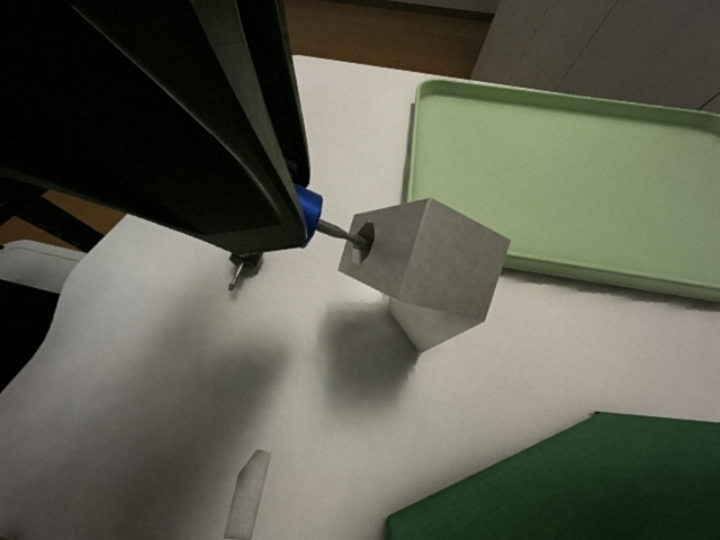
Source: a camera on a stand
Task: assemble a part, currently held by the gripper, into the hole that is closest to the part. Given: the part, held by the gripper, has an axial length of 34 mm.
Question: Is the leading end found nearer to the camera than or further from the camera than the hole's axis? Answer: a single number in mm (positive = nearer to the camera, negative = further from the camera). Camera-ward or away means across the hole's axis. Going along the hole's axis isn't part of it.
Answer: 4
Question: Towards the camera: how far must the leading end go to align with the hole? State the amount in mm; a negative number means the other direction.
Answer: -4
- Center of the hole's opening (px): (362, 243)
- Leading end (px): (365, 243)
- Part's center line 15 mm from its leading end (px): (326, 228)
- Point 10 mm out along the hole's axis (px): (338, 234)
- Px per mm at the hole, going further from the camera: 1.1
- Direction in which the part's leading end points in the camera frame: [0.86, 0.28, 0.43]
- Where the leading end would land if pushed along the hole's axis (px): (367, 244)
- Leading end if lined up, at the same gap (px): (360, 242)
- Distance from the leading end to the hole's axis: 4 mm
